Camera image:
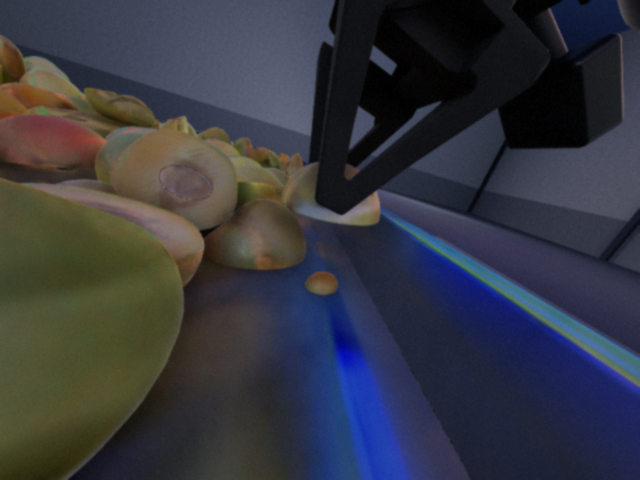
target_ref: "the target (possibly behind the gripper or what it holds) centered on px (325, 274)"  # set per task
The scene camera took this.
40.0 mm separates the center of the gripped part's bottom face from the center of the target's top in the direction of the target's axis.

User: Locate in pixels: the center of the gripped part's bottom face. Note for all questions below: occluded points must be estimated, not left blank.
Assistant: (329, 209)

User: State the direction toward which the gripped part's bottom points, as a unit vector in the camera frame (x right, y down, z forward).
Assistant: [-0.19, 0.91, 0.36]

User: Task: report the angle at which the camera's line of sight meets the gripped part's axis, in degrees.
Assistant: 78

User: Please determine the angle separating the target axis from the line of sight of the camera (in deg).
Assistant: 61

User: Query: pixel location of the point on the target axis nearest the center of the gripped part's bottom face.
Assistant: (344, 214)

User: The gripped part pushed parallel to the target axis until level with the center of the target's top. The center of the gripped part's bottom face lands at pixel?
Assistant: (312, 268)

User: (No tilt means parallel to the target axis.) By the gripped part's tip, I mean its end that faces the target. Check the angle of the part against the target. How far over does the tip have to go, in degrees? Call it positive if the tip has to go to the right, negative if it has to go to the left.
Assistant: -4°

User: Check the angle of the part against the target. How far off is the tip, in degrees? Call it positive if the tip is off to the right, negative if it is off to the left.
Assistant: +4°

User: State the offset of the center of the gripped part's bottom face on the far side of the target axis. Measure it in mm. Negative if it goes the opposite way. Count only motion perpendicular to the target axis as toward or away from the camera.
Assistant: 1.8

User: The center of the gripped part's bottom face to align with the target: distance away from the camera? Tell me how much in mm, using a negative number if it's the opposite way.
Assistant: -1.8
